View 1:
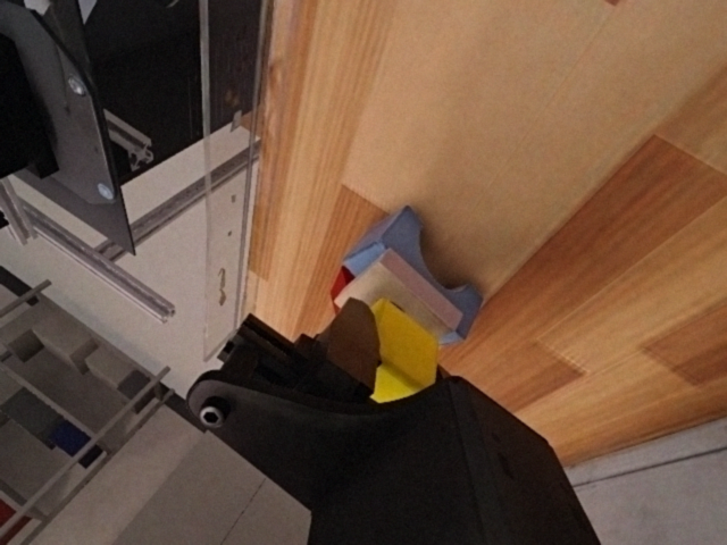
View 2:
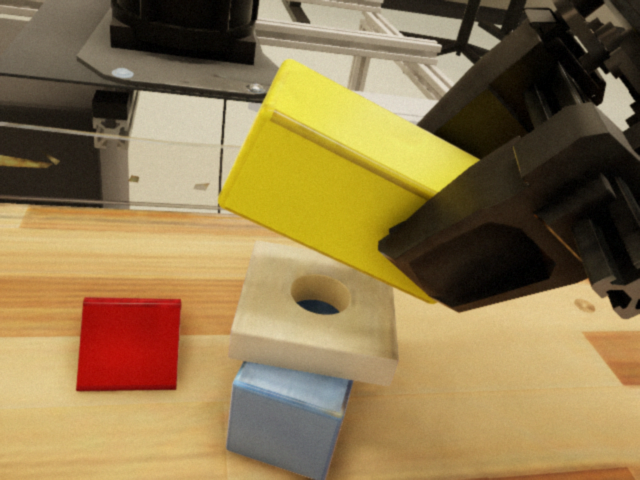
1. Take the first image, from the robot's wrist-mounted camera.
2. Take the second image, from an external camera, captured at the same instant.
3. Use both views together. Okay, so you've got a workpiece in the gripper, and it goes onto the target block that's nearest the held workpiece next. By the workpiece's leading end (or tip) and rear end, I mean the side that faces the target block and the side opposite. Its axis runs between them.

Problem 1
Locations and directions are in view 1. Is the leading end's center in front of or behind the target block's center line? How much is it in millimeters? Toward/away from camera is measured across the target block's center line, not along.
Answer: 0 mm

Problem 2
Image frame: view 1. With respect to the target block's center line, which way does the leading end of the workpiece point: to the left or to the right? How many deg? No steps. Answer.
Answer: 12° left

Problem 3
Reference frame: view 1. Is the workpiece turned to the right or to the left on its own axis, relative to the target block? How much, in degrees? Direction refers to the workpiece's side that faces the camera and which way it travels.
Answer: 1° right

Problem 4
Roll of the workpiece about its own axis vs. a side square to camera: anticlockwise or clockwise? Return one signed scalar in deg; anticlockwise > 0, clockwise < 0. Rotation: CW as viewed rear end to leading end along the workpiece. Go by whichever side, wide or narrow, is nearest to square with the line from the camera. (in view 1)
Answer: -26

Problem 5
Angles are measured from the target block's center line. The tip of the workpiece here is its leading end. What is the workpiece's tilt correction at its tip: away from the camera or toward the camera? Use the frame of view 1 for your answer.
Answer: The tip needs 15° toward the camera.
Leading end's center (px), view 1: (363, 355)
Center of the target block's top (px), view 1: (388, 315)
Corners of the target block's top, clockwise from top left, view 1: (332, 301), (378, 260), (456, 331), (397, 359)
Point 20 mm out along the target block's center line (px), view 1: (367, 348)
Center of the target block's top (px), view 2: (320, 293)
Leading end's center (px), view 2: (335, 224)
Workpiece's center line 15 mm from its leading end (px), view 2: (363, 184)
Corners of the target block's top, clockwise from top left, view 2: (255, 238), (392, 262), (400, 360), (227, 331)
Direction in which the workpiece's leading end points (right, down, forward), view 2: [-0.45, 0.65, 0.62]
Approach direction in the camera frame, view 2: [-0.17, 0.81, 0.55]
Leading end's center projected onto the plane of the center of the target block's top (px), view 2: (319, 293)
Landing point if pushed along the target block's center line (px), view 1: (389, 316)

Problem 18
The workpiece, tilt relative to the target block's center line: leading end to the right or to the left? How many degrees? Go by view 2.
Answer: 18° left

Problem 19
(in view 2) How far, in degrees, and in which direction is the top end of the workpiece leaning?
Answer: 18° to the right

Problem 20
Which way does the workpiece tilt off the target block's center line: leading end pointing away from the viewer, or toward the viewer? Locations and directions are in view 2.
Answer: Away
